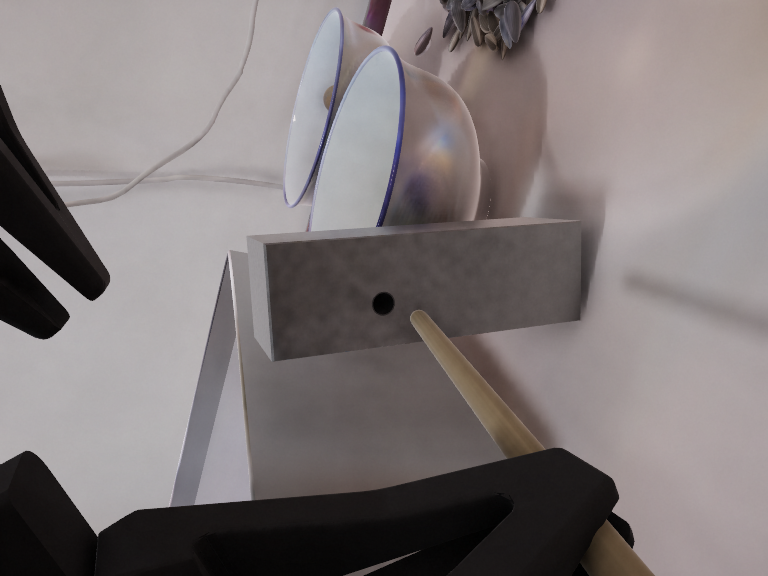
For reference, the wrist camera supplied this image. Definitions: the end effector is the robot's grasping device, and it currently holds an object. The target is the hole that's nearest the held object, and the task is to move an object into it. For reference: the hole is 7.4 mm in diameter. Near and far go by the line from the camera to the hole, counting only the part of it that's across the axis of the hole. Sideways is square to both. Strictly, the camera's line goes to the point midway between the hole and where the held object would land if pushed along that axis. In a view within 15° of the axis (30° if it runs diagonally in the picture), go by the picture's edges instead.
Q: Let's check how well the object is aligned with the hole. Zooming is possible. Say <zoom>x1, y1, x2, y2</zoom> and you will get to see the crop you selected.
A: <zoom>350, 270, 480, 400</zoom>
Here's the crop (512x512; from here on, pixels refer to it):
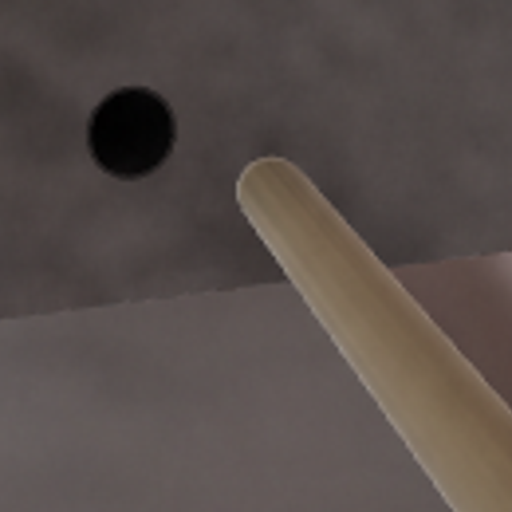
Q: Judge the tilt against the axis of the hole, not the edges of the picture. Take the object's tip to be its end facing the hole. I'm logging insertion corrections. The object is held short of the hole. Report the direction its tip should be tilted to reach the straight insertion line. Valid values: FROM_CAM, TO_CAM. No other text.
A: TO_CAM
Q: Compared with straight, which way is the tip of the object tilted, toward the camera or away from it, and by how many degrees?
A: Away from the camera, 5°
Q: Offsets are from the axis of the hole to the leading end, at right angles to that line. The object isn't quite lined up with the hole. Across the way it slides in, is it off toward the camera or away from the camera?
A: away
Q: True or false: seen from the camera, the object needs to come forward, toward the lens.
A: True
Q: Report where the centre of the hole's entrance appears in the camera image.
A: x=131, y=133
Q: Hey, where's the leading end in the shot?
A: x=266, y=184
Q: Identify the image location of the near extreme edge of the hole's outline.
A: x=95, y=115
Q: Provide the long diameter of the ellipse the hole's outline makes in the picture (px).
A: 86
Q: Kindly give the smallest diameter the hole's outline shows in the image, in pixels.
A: 79
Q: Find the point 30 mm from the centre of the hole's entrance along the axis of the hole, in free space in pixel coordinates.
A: x=267, y=199
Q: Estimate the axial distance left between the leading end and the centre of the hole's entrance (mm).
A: 16.8
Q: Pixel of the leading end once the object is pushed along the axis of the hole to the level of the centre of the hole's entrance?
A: x=191, y=149
